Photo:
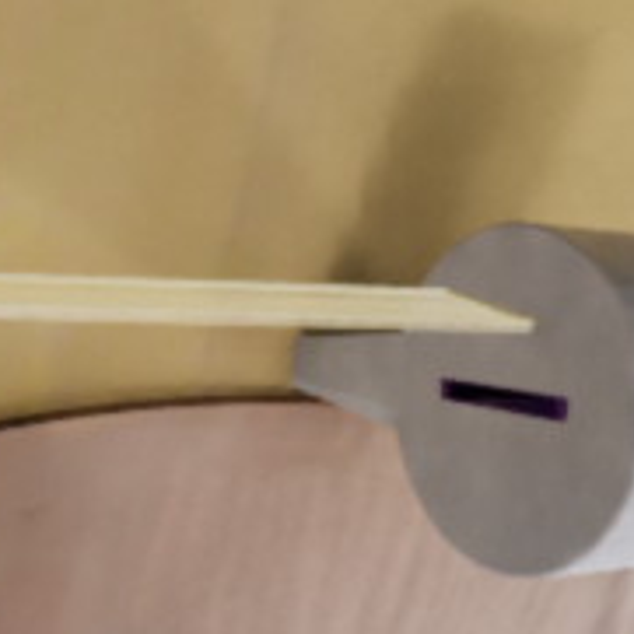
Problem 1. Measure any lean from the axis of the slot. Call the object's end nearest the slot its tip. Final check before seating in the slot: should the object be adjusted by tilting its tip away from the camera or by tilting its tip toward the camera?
It should be adjusted by tilting its tip 10.9° away from the camera.

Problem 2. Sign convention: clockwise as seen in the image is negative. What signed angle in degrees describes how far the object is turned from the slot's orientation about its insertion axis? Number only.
-9.7

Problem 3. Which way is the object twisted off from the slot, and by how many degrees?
Clockwise, 9.7°

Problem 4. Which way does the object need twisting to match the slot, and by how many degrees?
Counterclockwise, 9.7°

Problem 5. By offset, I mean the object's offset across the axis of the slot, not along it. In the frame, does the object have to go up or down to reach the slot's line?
It has to go down in the frame.

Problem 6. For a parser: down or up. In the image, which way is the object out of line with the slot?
up

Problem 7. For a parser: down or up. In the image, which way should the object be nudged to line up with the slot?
down

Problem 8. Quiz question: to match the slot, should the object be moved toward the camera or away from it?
Away from it

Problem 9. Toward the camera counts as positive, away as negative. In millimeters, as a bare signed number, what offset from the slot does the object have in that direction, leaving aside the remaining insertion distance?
2
